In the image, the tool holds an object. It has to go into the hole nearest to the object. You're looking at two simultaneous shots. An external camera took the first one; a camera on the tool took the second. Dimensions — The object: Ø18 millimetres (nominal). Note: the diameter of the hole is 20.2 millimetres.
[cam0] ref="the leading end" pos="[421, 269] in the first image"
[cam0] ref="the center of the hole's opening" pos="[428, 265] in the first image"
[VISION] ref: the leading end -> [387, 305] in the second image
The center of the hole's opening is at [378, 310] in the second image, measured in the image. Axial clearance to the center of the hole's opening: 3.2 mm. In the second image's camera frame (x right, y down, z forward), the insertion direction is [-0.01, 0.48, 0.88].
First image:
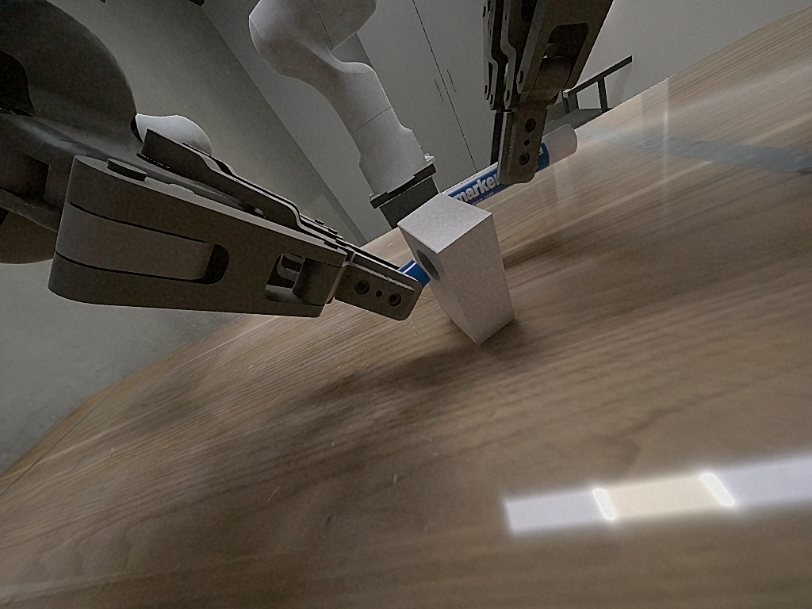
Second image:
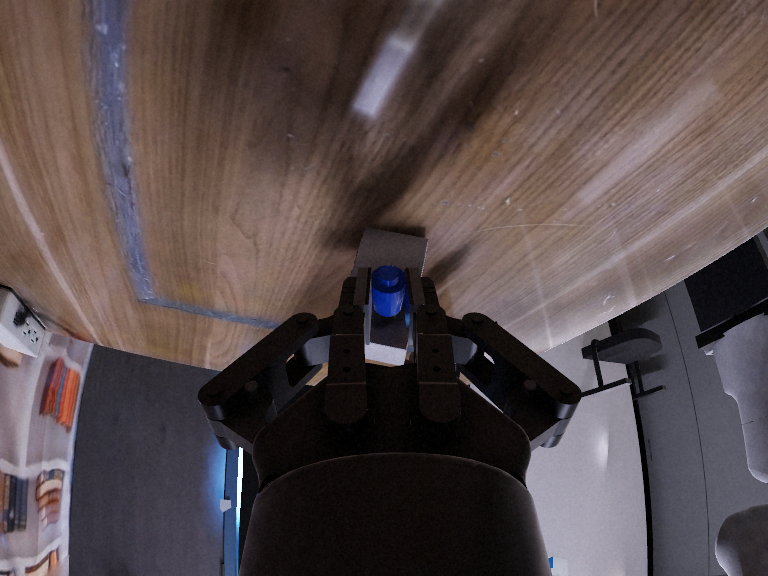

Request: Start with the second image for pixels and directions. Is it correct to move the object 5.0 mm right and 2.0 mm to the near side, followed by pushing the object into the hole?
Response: Not yet. That move goes the wrong way. Tilt the object's rear end 7° to the near side, pivoting on its leading end. Move the object 5.0 mm left and 2.0 mm to the near side. Then guide it straight in.
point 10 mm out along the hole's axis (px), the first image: [412, 277]
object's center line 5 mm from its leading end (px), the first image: [414, 276]
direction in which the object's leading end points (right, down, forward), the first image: [0.73, -0.68, -0.01]
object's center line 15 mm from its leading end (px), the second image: [388, 289]
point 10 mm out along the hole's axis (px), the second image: [378, 302]
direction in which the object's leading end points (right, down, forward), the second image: [-0.01, 0.59, 0.81]
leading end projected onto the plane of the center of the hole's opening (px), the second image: [387, 307]
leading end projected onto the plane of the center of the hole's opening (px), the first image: [426, 266]
